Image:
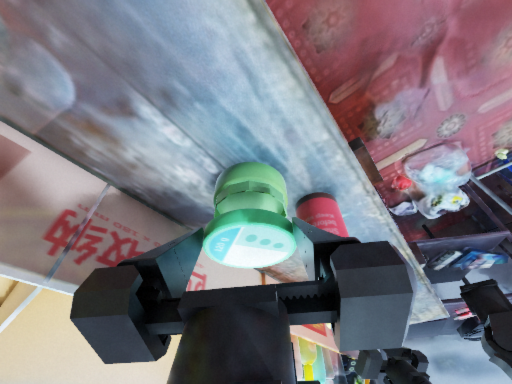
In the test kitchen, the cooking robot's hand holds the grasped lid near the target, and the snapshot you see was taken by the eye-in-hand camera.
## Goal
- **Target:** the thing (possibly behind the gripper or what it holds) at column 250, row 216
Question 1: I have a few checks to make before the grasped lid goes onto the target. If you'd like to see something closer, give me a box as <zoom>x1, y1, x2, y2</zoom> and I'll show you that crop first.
<zoom>150, 140, 310, 300</zoom>
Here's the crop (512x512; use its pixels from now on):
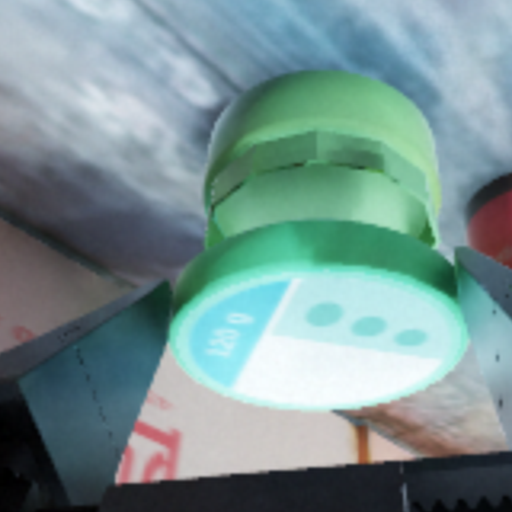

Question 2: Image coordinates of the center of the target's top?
[321, 244]

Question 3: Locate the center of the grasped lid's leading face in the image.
[319, 303]

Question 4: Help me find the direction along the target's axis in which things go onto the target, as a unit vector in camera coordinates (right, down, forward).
[-0.01, -0.71, 0.71]

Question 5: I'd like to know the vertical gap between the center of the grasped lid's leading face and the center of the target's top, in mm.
30.0 mm

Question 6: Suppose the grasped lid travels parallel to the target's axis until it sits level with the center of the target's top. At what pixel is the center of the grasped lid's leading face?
[320, 228]

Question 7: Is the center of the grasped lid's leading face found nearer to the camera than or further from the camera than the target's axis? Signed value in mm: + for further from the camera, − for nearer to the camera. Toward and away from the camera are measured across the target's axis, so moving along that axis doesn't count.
-8.2

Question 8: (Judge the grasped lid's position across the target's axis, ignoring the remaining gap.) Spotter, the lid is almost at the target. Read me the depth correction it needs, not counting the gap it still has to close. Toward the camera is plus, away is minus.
-8.2 mm

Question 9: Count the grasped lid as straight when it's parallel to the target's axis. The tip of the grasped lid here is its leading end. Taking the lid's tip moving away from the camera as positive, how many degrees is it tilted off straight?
-3°

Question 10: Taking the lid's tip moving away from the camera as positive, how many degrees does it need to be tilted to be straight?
3°

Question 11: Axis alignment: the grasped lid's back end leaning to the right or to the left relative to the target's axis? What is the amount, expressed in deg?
Right, 1°
